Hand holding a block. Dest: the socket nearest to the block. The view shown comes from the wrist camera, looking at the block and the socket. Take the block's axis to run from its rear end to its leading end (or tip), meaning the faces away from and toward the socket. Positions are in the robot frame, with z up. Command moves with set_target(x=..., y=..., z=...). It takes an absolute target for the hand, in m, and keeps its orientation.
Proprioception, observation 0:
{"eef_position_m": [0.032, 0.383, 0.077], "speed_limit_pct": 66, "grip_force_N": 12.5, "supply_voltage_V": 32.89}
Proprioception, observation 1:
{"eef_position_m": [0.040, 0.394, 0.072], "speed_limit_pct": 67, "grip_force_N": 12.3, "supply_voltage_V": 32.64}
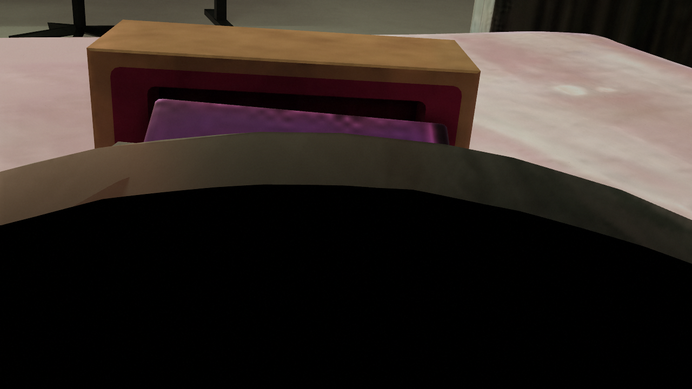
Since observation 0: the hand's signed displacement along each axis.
[0.008, 0.011, -0.005]

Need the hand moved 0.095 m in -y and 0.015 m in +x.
set_target(x=0.055, y=0.299, z=0.072)
